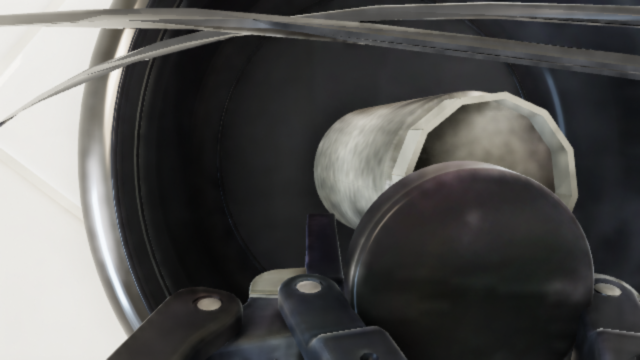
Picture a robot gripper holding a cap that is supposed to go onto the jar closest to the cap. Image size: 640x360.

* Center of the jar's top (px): (493, 186)
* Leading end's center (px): (457, 274)
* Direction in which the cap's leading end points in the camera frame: [-0.09, -0.16, 0.98]
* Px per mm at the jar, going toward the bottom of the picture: 4.9
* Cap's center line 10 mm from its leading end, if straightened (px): (480, 285)
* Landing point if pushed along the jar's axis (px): (444, 268)

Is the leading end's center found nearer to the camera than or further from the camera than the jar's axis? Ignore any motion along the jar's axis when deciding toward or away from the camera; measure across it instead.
Nearer

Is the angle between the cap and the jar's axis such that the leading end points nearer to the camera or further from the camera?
Further
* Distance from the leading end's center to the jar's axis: 19.5 mm
